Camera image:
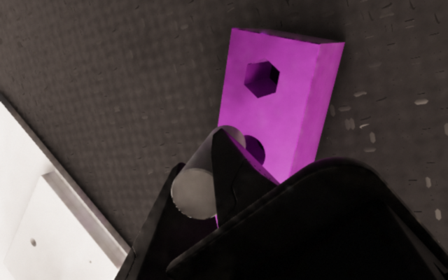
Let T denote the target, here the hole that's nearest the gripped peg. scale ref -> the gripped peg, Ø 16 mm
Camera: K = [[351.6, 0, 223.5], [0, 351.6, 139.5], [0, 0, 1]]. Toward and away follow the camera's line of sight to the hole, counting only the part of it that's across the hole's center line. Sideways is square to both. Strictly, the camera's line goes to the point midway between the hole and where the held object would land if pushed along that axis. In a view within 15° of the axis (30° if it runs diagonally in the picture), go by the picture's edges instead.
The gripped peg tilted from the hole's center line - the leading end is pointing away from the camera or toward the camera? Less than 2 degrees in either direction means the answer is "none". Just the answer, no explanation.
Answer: Away
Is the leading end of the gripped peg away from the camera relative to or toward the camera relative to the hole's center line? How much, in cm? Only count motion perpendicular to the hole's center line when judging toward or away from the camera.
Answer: Toward, 0.42 cm
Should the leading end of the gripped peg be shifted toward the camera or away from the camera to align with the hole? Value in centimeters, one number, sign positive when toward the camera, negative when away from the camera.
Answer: -0.42
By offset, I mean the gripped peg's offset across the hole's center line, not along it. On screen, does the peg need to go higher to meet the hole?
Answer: No
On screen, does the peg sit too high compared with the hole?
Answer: Yes
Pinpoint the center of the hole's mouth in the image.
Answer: (247, 153)
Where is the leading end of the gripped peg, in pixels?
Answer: (226, 143)
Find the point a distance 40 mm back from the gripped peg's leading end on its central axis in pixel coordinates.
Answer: (204, 182)
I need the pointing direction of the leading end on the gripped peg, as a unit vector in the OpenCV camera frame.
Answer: [0.18, -0.29, 0.94]
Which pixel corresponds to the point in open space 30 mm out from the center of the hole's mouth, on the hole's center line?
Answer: (214, 174)
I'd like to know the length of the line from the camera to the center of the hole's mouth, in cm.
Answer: 16.3 cm
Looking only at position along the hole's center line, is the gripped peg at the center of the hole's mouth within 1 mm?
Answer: No
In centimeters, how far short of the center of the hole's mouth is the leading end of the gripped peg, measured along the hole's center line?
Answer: 1.76 cm
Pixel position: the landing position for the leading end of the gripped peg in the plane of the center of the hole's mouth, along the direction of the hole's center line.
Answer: (245, 133)
